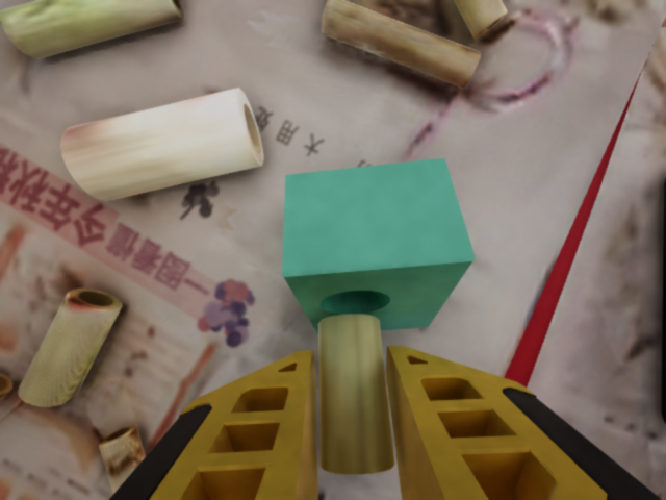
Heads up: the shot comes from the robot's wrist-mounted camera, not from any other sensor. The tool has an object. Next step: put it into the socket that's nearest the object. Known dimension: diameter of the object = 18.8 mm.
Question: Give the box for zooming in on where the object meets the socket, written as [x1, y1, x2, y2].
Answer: [180, 230, 450, 500]
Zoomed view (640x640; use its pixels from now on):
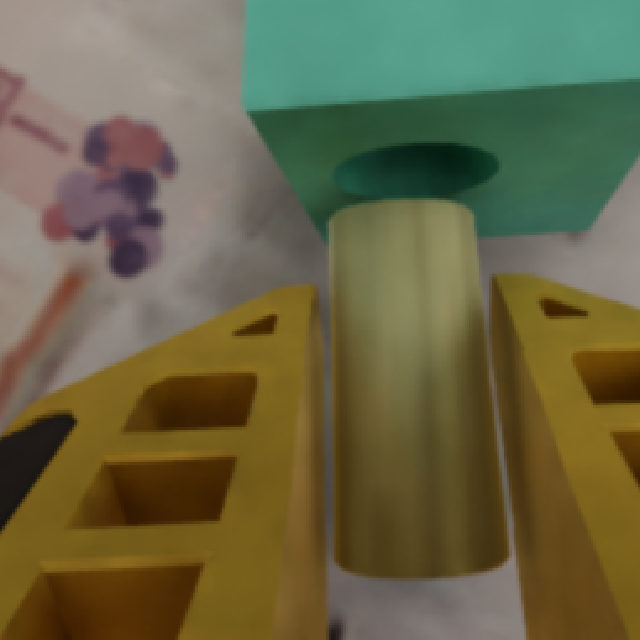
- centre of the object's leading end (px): [400, 215]
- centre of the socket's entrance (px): [415, 173]
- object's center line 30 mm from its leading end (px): [417, 481]
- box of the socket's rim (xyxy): [330, 142, 499, 199]
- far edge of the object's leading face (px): [402, 231]
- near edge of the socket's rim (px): [414, 143]
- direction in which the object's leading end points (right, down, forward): [-0.04, -0.89, 0.45]
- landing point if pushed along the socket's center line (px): [399, 202]

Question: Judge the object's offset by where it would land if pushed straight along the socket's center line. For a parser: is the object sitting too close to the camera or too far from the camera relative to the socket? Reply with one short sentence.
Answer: It is too far from the camera.
